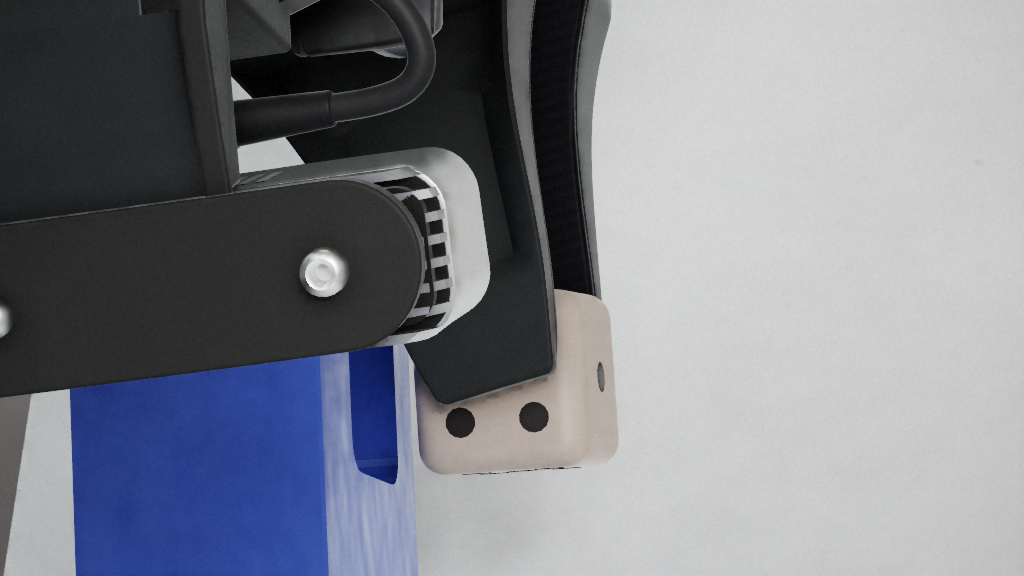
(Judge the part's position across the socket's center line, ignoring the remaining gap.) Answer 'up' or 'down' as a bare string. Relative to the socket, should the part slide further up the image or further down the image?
up
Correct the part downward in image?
No
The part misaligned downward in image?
Yes
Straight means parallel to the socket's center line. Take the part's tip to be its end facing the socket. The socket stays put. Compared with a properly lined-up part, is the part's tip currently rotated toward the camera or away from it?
The tip is rotated 3.4° away from the camera.
